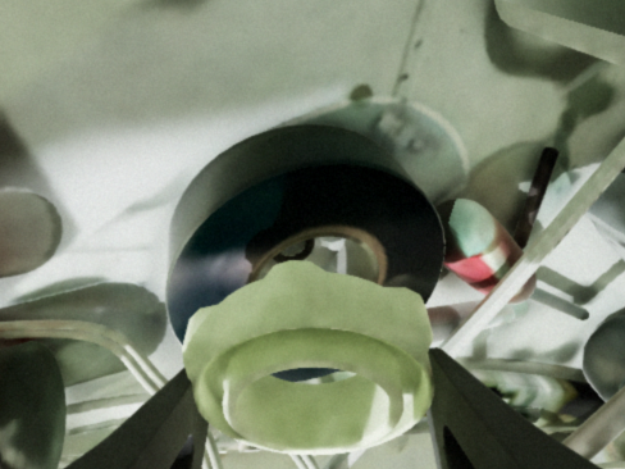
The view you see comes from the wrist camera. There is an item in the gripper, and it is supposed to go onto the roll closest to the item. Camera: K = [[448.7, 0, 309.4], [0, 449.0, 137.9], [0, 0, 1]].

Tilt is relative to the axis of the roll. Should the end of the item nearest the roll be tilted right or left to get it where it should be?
left

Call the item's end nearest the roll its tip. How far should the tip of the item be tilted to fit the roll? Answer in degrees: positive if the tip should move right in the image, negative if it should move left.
-15°

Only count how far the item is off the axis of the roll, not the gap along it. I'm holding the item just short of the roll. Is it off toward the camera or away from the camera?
It's off toward the camera.

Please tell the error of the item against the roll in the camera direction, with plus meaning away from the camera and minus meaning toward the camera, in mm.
-5.6 mm

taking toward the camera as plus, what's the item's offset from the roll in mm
+5.6 mm

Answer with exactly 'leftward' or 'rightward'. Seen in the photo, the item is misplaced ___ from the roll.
leftward

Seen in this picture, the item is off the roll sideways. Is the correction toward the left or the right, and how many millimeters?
Toward the right, 4.9 mm

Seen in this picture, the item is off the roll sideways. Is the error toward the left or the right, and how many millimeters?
Toward the left, 4.9 mm

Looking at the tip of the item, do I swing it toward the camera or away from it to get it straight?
Away
